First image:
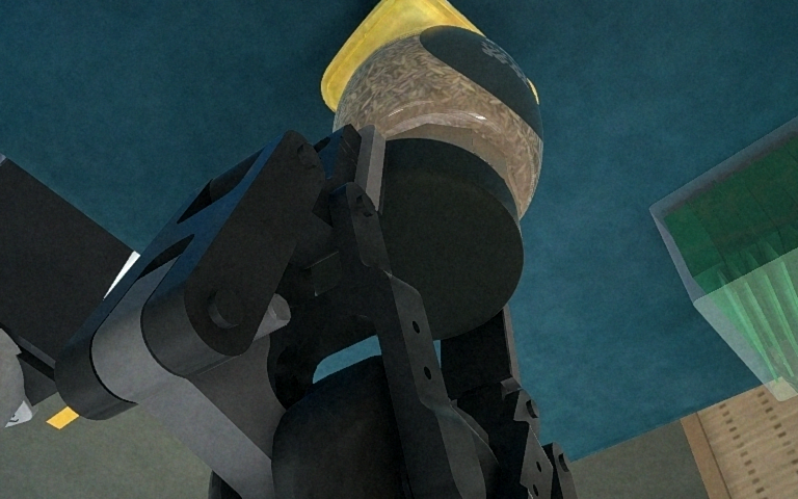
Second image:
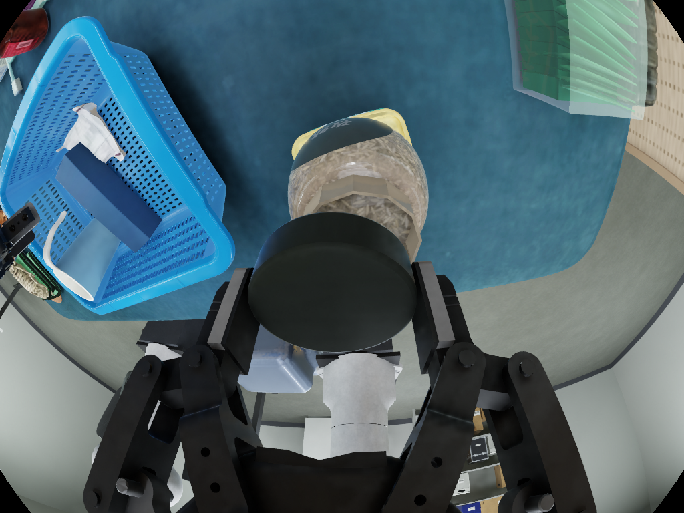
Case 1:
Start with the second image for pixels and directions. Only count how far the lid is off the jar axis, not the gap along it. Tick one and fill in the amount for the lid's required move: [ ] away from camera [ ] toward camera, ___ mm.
Toward camera, 1.7 mm
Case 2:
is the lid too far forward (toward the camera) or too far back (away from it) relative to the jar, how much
too far back, 1.7 mm
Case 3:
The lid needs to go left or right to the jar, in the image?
Right
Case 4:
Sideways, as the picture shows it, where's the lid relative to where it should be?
Too far left
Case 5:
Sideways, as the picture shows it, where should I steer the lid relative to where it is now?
Further right
